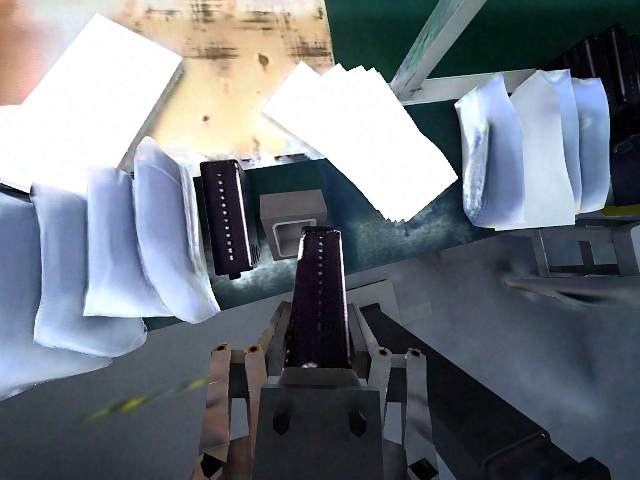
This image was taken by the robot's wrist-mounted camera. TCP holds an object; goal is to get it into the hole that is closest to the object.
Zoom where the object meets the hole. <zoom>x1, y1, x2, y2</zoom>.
<zoom>200, 210, 430, 440</zoom>
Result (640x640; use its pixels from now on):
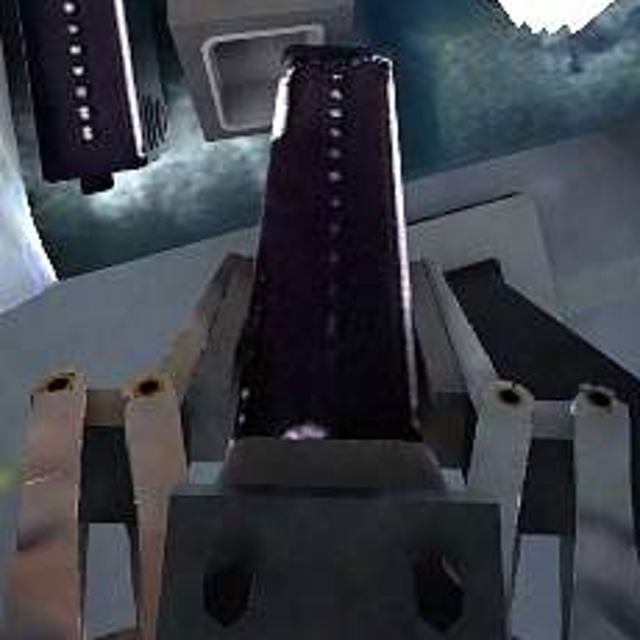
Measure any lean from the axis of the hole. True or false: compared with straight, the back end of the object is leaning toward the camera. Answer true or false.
true
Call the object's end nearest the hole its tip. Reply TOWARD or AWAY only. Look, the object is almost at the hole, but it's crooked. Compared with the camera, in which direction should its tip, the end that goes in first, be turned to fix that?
TOWARD
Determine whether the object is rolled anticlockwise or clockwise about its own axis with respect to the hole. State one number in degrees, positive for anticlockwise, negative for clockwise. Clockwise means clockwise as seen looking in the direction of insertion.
0
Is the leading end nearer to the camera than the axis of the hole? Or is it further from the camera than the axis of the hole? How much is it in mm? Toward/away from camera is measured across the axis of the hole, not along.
Can't tell exactly from this view: somewhere between 2.0 mm further and 13.0 mm further. I'd look again from closer, or from another side.
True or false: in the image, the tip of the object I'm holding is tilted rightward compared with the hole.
True
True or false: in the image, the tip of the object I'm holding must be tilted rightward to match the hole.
False
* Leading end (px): x=334, y=98
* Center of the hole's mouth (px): x=267, y=83
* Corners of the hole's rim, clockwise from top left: x=205, y=43, x=318, y=29, x=315, y=115, x=226, y=128
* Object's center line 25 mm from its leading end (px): x=333, y=138
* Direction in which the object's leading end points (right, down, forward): [0.02, -0.71, 0.71]
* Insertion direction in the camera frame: [-0.20, -0.81, 0.55]
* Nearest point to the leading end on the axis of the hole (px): x=271, y=105
